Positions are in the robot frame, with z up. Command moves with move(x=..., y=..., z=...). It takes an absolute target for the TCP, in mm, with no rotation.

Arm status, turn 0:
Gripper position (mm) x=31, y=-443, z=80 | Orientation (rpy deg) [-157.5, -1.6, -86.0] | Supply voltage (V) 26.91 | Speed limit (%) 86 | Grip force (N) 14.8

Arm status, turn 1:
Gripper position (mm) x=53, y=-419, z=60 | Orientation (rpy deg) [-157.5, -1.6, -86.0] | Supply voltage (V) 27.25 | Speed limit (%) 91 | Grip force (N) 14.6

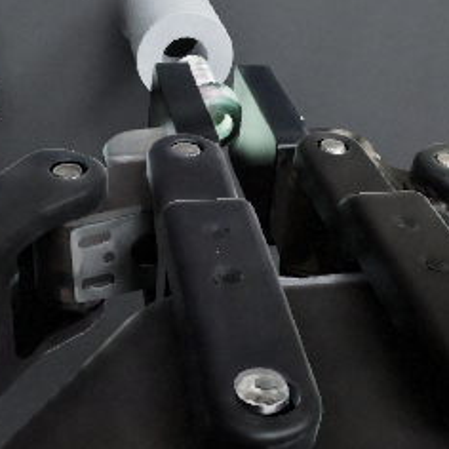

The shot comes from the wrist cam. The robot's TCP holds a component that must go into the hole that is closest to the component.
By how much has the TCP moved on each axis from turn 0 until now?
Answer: x=22, y=24, z=-20

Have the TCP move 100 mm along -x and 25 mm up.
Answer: move(x=-47, y=-419, z=85)
